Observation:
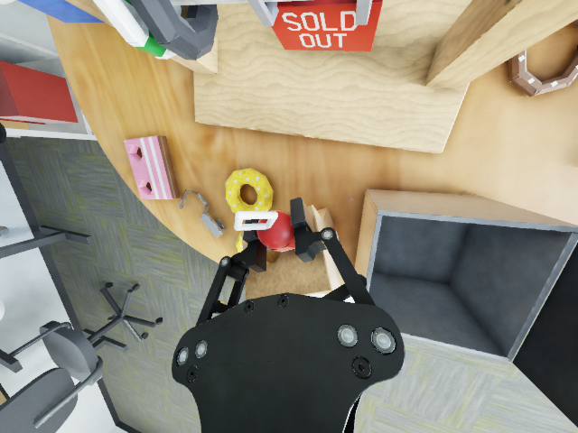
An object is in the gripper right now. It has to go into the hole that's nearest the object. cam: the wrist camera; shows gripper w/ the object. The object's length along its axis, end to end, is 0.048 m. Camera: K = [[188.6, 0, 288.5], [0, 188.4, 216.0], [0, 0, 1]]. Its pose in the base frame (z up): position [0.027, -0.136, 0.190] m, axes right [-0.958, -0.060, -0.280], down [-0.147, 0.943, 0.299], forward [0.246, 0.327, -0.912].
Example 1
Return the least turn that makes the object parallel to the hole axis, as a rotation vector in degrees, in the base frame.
[4, 0, -1]
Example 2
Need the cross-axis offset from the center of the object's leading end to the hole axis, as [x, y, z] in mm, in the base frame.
[14.4, 9.8, 3.7]
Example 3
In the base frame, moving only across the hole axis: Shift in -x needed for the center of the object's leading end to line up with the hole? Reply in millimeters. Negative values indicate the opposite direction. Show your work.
Move down in the image ≈ 13.2 mm, along [0.23, 0.83, 0.51]
Move away from the camera ≈ 11.9 mm, along [0.96, -0.10, -0.26]
x: 13.2 × 0.23 + 11.9 × 0.96 = 14.5 mm
So: -14.5
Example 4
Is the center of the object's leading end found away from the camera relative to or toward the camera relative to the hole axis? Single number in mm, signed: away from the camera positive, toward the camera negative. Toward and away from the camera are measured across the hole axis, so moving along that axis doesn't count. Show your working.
Leading end at (285, 232), hole at (267, 247)
Gap along the axis ≈ 7.5 mm
Pushed straight in, it lands at (289, 235)
Its miss has a component of 15.9 px toward the camera
Scale that way ≈ 1.33 px/mm
Offset = 15.9 / 1.33 = 12.0 mm
So: -12.0
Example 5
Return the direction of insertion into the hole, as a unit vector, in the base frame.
[-0.17, 0.55, -0.82]
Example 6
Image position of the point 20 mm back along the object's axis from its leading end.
(270, 227)
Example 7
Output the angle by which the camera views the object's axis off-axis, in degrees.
25
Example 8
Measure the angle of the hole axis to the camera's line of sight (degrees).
29
